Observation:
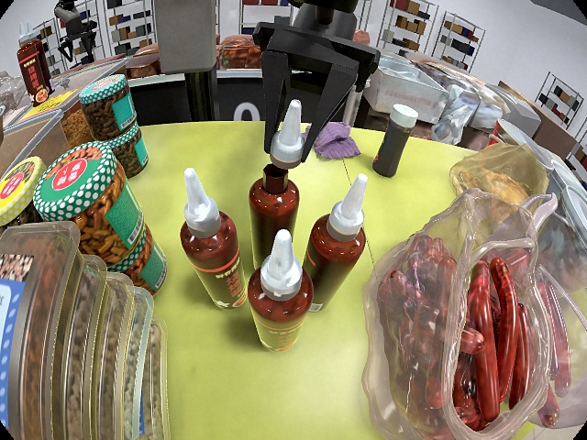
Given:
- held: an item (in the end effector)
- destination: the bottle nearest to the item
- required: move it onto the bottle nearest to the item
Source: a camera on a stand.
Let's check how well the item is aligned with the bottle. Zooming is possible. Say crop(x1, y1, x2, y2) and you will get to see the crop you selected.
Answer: crop(200, 80, 360, 240)
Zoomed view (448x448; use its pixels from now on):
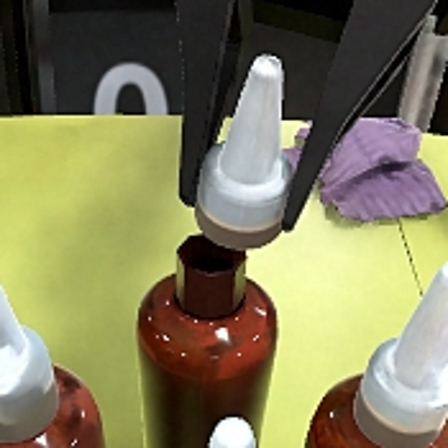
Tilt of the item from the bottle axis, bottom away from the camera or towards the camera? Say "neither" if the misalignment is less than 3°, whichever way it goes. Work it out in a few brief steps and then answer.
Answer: If it were straight, the item would be seen about 53° from end-on
It's seen about 43° from end-on
Its upper end leans 53 - 43 = 10° towards the camera, so its bottom points away from the camera
=> away
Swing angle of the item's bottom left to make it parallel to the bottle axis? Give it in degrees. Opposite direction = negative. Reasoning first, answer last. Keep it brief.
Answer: Bottom at [239, 216]
50 mm back along its center line: [262, 87]
If it were straight, that would be at [254, 69]
The difference has a component of 8.8 px right
At about 3.87 px/mm, that's 8.8 / 3.87 = 2.3 mm
Its upper end leans asin(2.3 / 50) = 3° that way, so its bottom points left
=> -3
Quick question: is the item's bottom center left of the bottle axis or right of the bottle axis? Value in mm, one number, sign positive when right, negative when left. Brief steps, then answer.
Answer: Bottom at [239, 216], bottle at [211, 253]
Gap along the axis ≈ 12.9 mm
Pushed straight on, it lands at [236, 248]
Its miss has a component of 24.3 px right
Scale that way ≈ 3.14 px/mm
Offset = 24.3 / 3.14 = 7.7 mm
=> 7.7
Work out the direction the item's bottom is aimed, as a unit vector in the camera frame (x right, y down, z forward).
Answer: [-0.14, 0.47, 0.87]
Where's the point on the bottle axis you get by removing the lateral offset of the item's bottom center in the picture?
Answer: [213, 221]
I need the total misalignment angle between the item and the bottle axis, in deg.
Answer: 11
